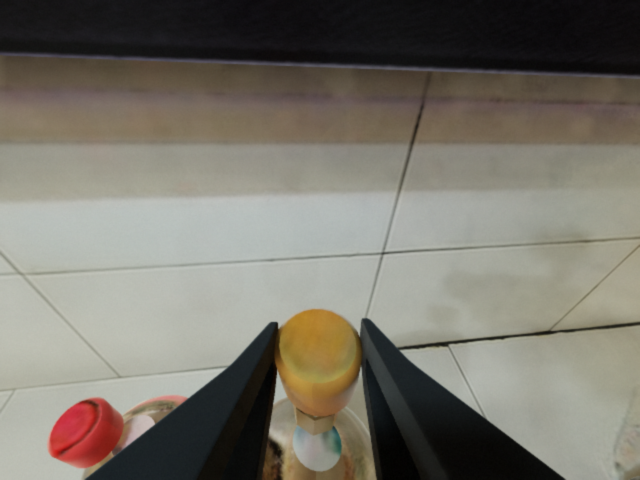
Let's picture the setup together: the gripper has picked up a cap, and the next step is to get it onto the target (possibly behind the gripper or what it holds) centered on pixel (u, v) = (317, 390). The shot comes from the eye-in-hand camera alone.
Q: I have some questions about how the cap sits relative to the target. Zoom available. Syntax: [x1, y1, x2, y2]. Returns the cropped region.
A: [210, 260, 430, 480]
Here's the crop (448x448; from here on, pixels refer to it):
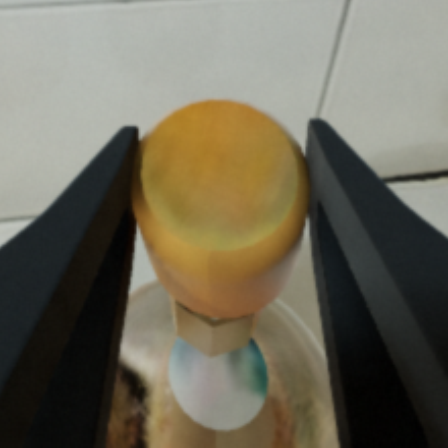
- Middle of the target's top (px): (219, 266)
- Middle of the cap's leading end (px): (223, 229)
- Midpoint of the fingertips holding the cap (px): (222, 147)
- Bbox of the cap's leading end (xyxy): [145, 157, 301, 318]
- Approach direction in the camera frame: [-0.04, 0.76, 0.65]
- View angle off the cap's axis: 21 degrees
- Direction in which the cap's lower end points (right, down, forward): [-0.03, 0.72, 0.69]
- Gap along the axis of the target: 37 mm
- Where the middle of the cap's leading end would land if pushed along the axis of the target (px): (217, 292)
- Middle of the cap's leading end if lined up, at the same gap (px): (225, 201)
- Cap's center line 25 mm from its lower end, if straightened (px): (229, 170)

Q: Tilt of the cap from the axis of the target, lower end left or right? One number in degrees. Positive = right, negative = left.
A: 0

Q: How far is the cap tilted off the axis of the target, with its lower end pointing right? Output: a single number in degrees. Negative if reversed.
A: 0

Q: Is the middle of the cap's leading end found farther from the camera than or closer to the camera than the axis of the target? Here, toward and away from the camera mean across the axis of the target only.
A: Closer

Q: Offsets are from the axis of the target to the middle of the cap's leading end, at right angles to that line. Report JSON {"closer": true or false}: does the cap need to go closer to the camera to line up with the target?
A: {"closer": false}

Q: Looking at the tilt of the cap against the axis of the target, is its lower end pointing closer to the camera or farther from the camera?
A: Farther
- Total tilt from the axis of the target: 3 degrees
